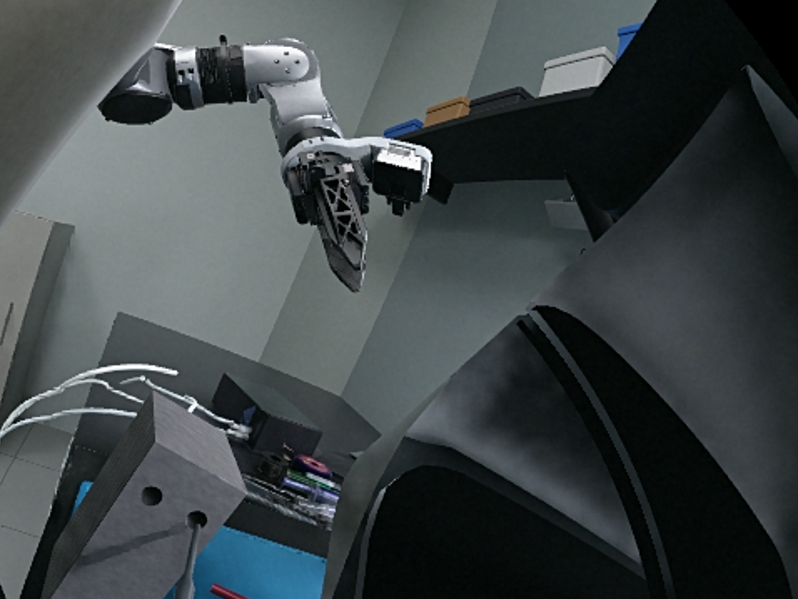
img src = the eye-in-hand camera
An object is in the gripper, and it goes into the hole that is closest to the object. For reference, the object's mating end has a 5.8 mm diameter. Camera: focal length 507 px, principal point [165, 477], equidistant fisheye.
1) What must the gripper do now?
Tilt the object's rear end 12.0 deg to the right, pivoting on its leading end. Then slide it straight in.
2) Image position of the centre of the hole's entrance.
[196, 520]
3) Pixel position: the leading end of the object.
[197, 526]
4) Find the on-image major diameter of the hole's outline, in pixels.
22
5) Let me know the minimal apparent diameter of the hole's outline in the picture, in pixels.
18
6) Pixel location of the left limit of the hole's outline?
[185, 522]
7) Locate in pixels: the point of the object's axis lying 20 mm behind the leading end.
[190, 561]
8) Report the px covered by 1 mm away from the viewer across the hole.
2.3
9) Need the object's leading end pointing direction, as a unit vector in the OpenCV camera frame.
[0.16, -0.50, 0.85]
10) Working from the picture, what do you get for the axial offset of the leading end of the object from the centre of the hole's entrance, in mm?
4.0
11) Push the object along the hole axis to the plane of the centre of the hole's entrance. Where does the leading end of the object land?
[196, 520]
